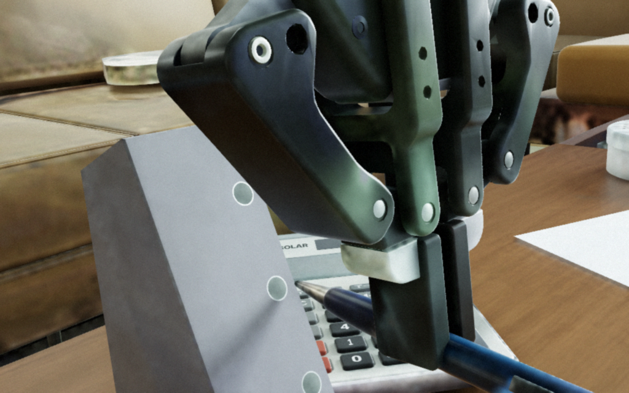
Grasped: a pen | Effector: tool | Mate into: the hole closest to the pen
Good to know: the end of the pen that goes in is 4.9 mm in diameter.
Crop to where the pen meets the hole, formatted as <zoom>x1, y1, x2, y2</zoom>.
<zoom>220, 180, 360, 320</zoom>
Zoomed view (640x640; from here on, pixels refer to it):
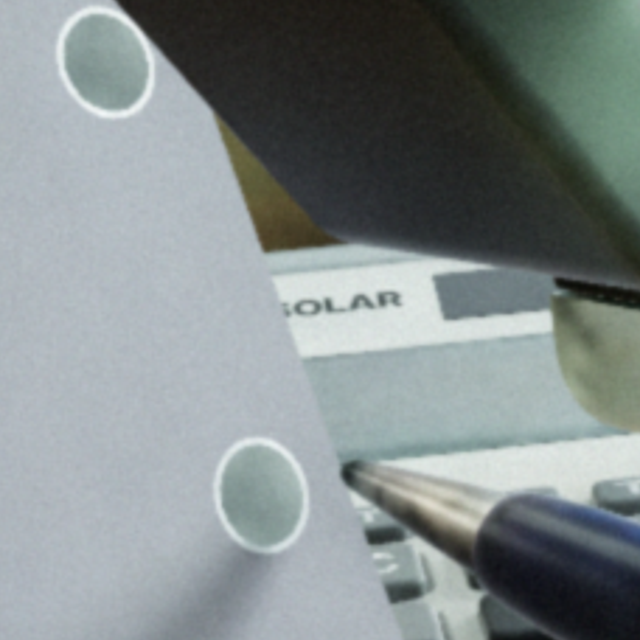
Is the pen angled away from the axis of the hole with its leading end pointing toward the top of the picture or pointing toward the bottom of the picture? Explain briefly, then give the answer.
Leading end at [345, 469]
20 mm back along its center line: [535, 554]
If it were straight, that would be at [519, 422]
The difference has a component of 131.9 px toward the bottom of the picture
At about 14.26 px/mm, that's 131.9 / 14.26 = 9.2 mm
Its rear end leans asin(9.2 / 20) = 27° that way, so its leading end points toward the top of the picture
Answer: Up
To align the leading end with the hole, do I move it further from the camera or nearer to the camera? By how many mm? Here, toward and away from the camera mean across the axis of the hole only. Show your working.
Leading end at [345, 469], hole at [262, 495]
Gap along the axis ≈ 2.5 mm
Pushed straight in, it lands at [325, 475]
Its miss has a component of 66.3 px further from the camera
Scale that way ≈ 10.43 px/mm
Offset = 66.3 / 10.43 = 6.4 mm
Answer: 6.4 mm nearer
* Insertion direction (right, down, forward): [-0.63, 0.26, 0.73]
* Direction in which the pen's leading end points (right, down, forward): [-0.69, -0.21, 0.69]
